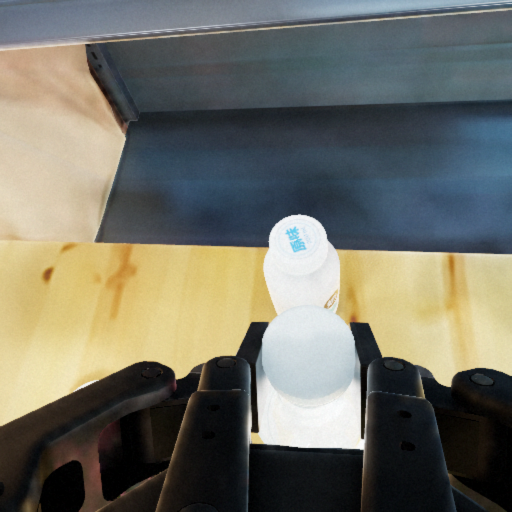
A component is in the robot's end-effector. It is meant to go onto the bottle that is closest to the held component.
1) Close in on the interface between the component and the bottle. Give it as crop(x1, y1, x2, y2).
crop(220, 290, 380, 450)
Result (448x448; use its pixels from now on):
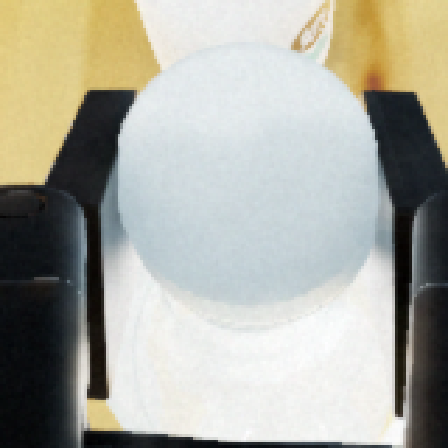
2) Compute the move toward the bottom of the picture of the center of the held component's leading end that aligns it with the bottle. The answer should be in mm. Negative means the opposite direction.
0.6
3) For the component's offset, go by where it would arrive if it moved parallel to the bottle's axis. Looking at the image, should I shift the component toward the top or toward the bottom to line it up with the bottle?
Shift it toward the bottom of the image.
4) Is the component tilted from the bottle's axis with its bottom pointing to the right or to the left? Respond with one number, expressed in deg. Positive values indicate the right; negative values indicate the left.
0.4
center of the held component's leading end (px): (251, 197)
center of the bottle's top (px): (243, 247)
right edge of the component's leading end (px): (379, 192)
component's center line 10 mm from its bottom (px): (246, 175)
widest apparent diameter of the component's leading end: 255 px
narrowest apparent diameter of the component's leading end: 248 px
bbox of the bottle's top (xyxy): [156, 160, 332, 340]
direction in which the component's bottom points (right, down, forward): [0.16, 0.45, 0.88]
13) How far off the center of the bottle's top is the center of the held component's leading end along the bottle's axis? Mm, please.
Can't tell exactly from nearly end-on: roughly 18 to 37 mm. A look from the side would help.
